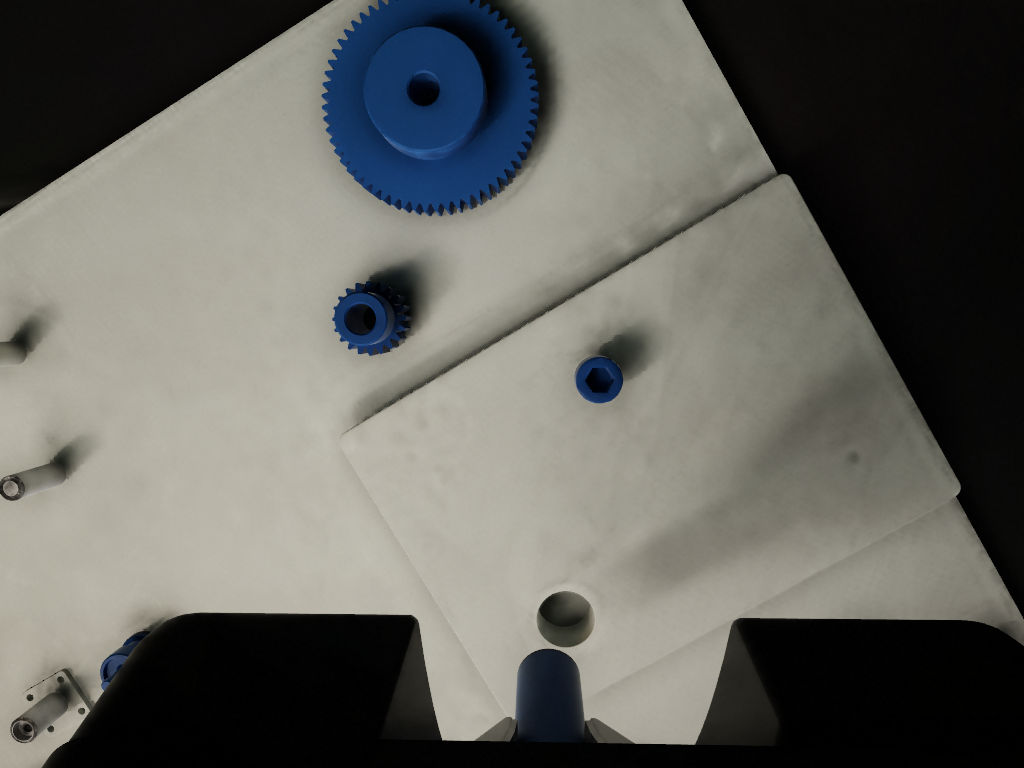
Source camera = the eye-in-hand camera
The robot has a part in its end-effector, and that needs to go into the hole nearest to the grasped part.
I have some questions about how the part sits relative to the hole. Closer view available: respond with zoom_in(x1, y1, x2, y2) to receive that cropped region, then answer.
zoom_in(440, 508, 700, 768)
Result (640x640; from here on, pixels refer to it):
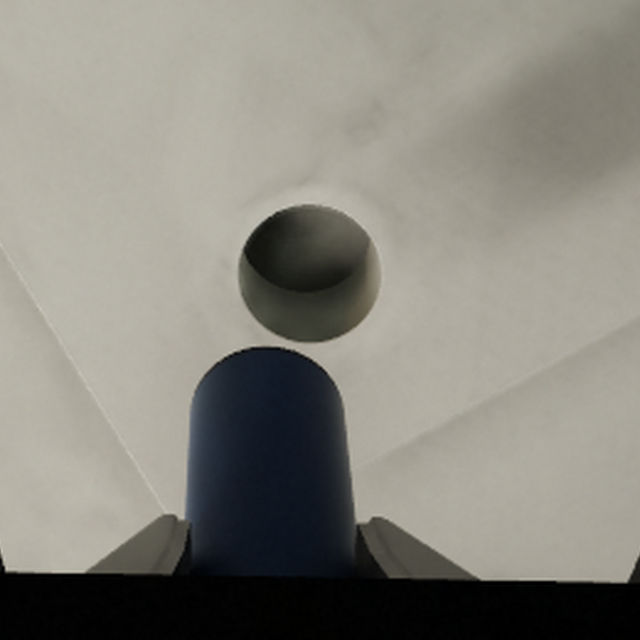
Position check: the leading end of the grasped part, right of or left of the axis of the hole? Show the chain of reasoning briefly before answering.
Leading end at (267, 415), hole at (310, 274)
Gap along the axis ≈ 33.6 mm
Pushed straight in, it lands at (261, 275)
Its miss has a component of 48.8 px left
Scale that way ≈ 8.24 px/mm
Offset = 48.8 / 8.24 = 5.9 mm
Answer: Left
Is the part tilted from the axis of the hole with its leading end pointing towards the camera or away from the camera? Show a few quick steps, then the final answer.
Leading end at (267, 415)
20 mm back along its center line: (270, 540)
If it were straight, that would be at (271, 526)
The difference has a component of 14.3 px away from the camera
At about 10.47 px/mm, that's 14.3 / 10.47 = 1.4 mm
Its tail end leans asin(1.4 / 20) = 4° that way, so its leading end points towards the camera
Answer: Towards
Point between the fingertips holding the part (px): (264, 559)
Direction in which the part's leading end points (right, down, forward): [0.04, -0.16, 0.99]
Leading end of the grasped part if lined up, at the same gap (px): (325, 413)
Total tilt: 4 degrees
